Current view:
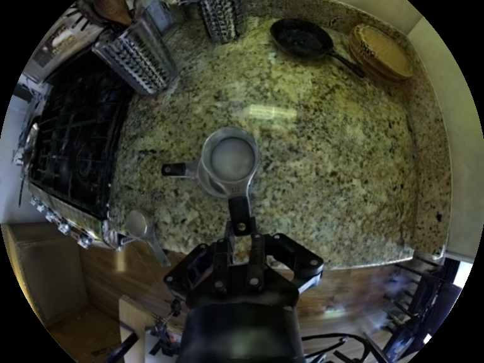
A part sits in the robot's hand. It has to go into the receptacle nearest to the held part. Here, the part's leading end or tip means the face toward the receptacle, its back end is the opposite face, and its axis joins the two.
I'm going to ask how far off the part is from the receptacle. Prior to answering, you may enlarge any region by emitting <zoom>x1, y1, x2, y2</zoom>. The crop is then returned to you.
<zoom>180, 100, 320, 240</zoom>
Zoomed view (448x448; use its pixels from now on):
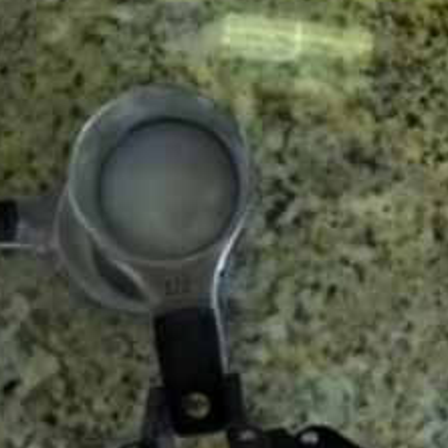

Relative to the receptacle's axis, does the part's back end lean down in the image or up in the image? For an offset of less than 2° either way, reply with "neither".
down

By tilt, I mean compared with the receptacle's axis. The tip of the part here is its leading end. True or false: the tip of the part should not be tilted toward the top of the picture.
True

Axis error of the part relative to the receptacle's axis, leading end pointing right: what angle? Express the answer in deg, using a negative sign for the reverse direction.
-2

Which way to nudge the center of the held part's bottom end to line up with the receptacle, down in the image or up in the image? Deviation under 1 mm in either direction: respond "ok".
down

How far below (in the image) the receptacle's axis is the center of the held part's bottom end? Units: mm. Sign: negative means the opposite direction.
-12.7
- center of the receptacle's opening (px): x=144, y=220
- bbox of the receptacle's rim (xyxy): [57, 132, 236, 313]
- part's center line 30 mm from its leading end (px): x=160, y=176
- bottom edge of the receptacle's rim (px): x=144, y=313
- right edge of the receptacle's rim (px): x=237, y=219
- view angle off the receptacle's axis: 13°
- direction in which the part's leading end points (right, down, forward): [0.04, 0.02, 1.00]

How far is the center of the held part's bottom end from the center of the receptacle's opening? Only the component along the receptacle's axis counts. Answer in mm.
Can't tell exactly when looking along the axis: roughly 4 to 30 mm. A side view would settle it.
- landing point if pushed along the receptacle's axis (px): x=170, y=192
